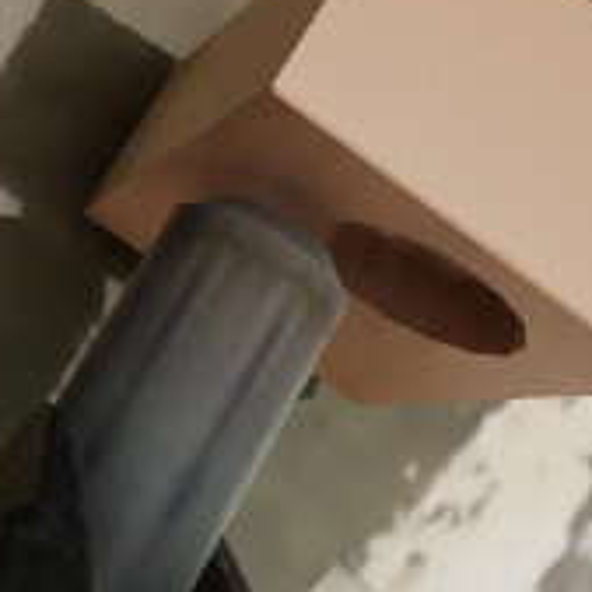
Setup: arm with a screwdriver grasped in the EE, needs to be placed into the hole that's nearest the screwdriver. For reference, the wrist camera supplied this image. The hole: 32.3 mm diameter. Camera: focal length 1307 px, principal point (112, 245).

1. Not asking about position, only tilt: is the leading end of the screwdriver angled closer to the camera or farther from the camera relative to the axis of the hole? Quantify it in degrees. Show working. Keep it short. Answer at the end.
If it were straight, the screwdriver would be seen about 71° from end-on
It's seen about 71° from end-on
Its tail end leans 71 - 71 = 0°
So: 0°
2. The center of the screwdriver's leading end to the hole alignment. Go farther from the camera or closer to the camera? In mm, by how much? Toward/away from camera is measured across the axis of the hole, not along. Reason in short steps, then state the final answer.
Leading end at (273, 235), hole at (415, 290)
Gap along the axis ≈ 2.6 mm
Pushed straight in, it lands at (282, 220)
Its miss has a component of 4.0 px farther from the camera
Scale that way ≈ 2.5 px/mm
Offset = 4.0 / 2.5 = 1.6 mm
So: 1.6 mm closer
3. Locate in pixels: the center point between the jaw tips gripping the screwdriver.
(116, 465)
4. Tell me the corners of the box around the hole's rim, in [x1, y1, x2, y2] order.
[310, 221, 526, 356]
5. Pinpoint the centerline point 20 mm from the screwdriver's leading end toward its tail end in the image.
(200, 355)
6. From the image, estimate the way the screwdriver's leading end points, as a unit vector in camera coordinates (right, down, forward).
[0.52, -0.81, 0.26]
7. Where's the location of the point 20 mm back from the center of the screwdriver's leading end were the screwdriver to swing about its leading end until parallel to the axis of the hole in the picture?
(200, 355)
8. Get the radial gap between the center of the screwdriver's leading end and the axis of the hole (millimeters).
20.3
